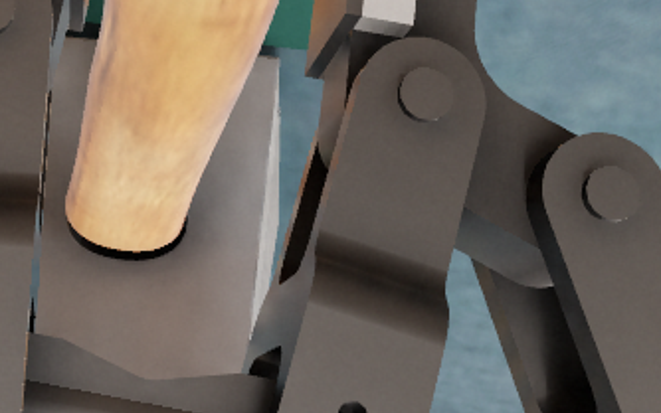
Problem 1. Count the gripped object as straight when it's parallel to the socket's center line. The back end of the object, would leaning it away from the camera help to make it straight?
Yes
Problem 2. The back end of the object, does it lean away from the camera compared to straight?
No
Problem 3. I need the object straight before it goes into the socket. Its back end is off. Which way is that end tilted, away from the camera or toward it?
Toward the camera.
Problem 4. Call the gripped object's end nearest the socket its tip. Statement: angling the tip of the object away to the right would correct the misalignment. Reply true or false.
true
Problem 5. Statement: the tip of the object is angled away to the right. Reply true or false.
false
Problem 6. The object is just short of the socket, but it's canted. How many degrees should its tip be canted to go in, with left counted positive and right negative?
-8.3°
